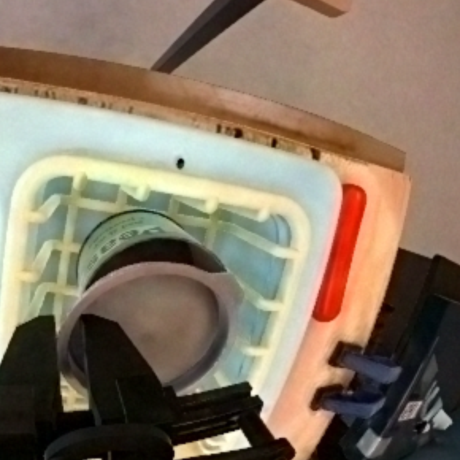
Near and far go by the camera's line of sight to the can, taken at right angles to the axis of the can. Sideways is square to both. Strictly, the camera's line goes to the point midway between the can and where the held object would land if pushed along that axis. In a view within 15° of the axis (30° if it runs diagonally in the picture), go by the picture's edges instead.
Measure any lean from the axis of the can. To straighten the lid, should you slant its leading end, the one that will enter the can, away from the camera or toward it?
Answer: away

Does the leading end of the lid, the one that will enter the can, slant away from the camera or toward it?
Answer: toward

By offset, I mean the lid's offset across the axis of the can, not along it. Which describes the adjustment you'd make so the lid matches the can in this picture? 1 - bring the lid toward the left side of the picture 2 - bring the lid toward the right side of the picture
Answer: 2
